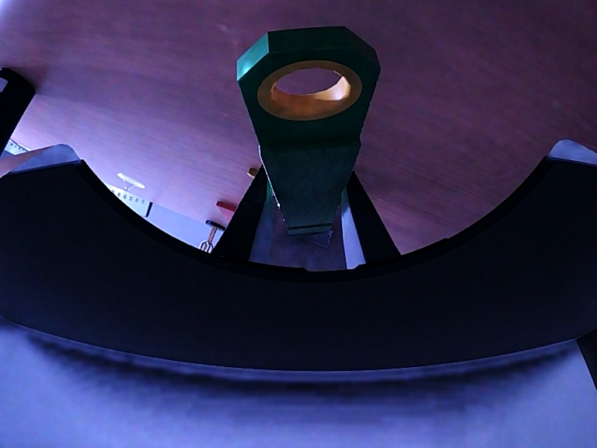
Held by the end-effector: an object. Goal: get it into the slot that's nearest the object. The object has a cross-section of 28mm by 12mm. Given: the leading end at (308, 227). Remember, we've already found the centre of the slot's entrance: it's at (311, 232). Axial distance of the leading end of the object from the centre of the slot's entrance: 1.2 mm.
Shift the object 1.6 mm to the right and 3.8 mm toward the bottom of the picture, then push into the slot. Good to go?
Not yet. Swing the object's tail end 3° toward the top of the picture, pivoting on its leading end. Twist it 25° clockwise, as seen from its tail end. Then make that move, and slide it straight in.

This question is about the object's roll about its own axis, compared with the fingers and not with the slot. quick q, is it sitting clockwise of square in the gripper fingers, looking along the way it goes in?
no

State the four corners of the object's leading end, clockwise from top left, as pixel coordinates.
(289, 221), (326, 217), (328, 233), (290, 237)

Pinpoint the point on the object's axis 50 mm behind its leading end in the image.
(308, 211)

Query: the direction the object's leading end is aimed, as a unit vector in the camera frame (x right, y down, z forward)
[0.03, 0.19, 0.98]

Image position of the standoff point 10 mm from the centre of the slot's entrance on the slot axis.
(311, 229)

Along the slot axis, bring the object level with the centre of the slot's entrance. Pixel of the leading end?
(308, 227)

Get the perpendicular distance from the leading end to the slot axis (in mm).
4.1 mm
